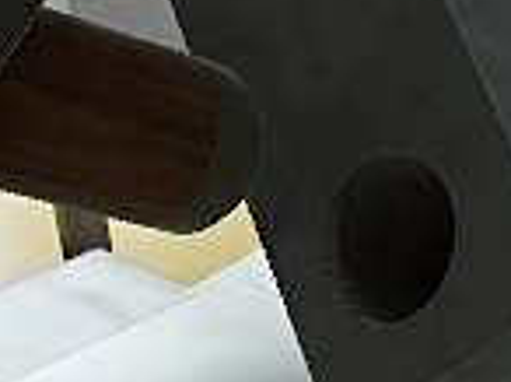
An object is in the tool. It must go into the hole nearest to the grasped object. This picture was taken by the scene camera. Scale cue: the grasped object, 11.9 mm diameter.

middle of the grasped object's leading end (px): (213, 154)
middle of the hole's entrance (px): (386, 238)
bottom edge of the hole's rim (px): (367, 323)
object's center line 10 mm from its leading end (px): (109, 124)
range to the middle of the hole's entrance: 14.3 cm
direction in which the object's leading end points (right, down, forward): [0.67, 0.17, 0.72]
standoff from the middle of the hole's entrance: 16.8 mm
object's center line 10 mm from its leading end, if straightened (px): (106, 128)
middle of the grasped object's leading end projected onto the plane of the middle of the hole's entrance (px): (369, 190)
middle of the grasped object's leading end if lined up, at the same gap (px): (229, 206)

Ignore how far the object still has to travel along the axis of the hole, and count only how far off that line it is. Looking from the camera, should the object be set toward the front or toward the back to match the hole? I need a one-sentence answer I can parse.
It should be set toward the front.

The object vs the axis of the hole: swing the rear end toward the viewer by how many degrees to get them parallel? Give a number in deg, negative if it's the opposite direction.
-2

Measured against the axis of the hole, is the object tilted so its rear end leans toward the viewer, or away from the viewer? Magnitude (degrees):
toward, 2°

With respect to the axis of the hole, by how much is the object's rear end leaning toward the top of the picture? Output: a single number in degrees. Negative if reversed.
2

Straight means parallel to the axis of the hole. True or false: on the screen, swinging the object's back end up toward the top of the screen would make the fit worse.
True
